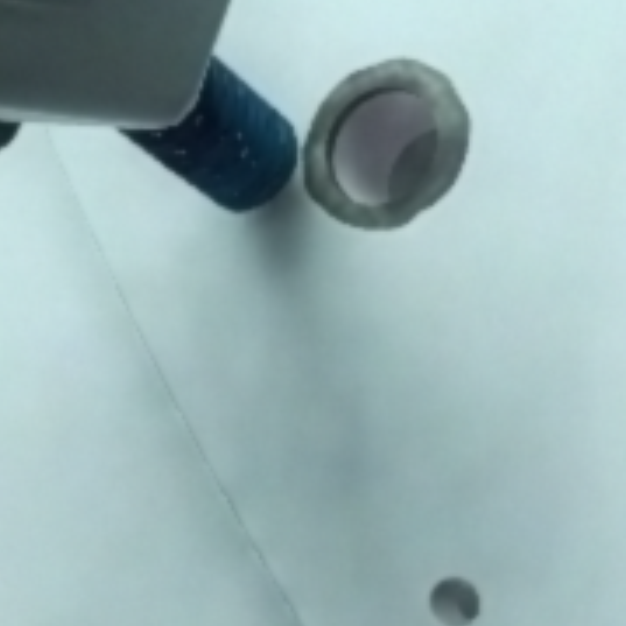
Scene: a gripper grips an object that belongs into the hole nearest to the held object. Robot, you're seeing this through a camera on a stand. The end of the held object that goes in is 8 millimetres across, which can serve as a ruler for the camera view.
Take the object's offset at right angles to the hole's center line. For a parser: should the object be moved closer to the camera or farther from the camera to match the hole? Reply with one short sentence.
It should be moved closer to the camera.
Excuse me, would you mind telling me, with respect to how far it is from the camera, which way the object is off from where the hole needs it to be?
Too far from the camera
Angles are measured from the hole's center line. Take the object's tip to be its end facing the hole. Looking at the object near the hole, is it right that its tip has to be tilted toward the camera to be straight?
No
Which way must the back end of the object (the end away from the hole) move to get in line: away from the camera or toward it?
Toward it
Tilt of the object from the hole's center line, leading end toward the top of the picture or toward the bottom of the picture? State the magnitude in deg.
down, 7°
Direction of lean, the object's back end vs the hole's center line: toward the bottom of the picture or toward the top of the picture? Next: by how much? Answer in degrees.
up, 7°
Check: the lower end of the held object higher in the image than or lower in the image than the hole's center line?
lower
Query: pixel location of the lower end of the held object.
(254, 163)
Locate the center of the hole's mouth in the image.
(380, 144)
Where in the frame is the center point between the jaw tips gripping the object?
(112, 80)
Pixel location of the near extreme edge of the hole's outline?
(429, 170)
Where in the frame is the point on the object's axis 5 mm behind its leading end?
(215, 132)
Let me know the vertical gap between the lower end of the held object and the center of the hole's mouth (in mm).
3.1 mm
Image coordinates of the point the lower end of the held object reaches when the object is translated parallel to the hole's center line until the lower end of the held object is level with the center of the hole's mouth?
(277, 175)
